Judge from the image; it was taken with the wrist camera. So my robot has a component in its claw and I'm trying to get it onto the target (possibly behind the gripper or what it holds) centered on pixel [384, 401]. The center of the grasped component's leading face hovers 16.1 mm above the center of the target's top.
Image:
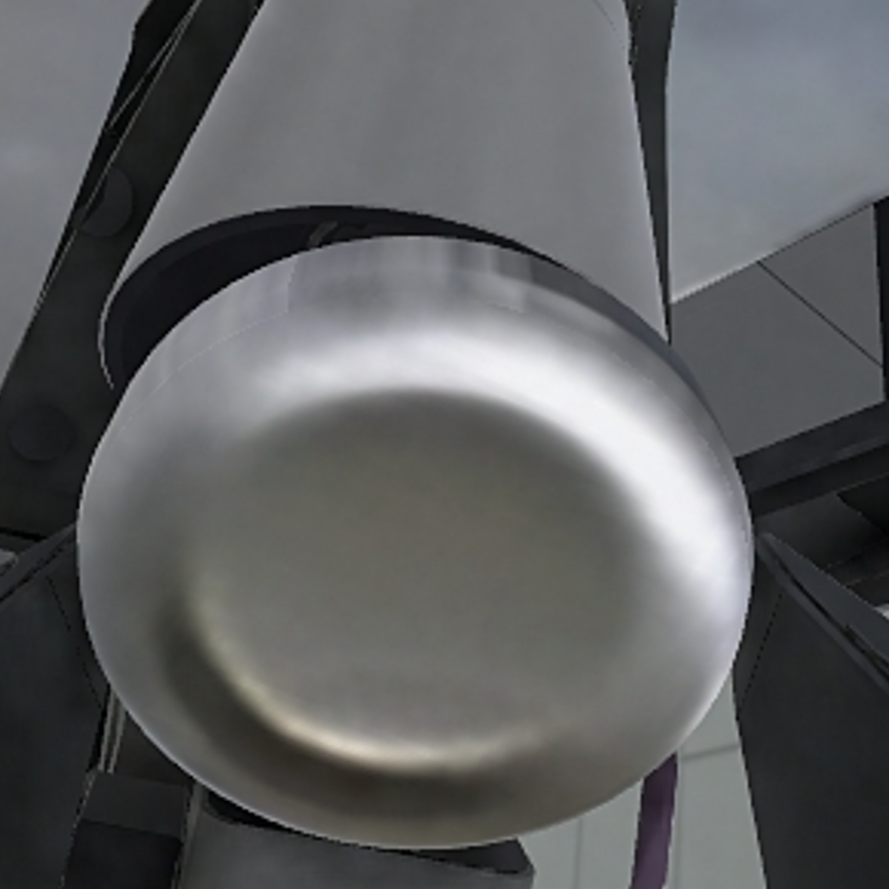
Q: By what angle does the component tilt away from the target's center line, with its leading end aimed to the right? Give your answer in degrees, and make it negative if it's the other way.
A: -2

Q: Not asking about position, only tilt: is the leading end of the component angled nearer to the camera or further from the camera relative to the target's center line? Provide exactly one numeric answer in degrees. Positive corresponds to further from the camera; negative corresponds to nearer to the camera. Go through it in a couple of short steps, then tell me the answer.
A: If it were straight, the component would be seen about 61° from end-on
It's seen about 33° from end-on
Its rear end leans 61 - 33 = 28° nearer to the camera, so its leading end points further from the camera
Answer: 28

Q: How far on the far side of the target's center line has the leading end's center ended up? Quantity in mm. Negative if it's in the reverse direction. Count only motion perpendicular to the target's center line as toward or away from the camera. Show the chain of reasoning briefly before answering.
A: Leading end at (416, 536), target at (384, 401)
Gap along the axis ≈ 16.1 mm
Pushed straight on, it lands at (436, 405)
Its miss has a component of 4.3 px nearer to the camera
Scale that way ≈ 5.2 px/mm
Offset = 4.3 / 5.2 = 0.8 mm
Answer: -0.8

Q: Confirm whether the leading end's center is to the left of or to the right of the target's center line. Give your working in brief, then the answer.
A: Leading end at (416, 536), target at (384, 401)
Gap along the axis ≈ 16.1 mm
Pushed straight on, it lands at (436, 405)
Its miss has a component of 51.6 px to the right
Scale that way ≈ 9.3 px/mm
Offset = 51.6 / 9.3 = 5.5 mm
Answer: right

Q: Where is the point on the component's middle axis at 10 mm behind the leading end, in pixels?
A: (413, 592)

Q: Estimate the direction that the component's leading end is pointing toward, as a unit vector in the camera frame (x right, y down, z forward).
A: [0.02, -0.47, 0.88]

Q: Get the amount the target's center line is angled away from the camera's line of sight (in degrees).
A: 56

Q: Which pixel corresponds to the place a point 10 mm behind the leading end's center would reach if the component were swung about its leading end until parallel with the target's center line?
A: (403, 624)

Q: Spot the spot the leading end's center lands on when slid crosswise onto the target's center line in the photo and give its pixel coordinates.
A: (362, 531)
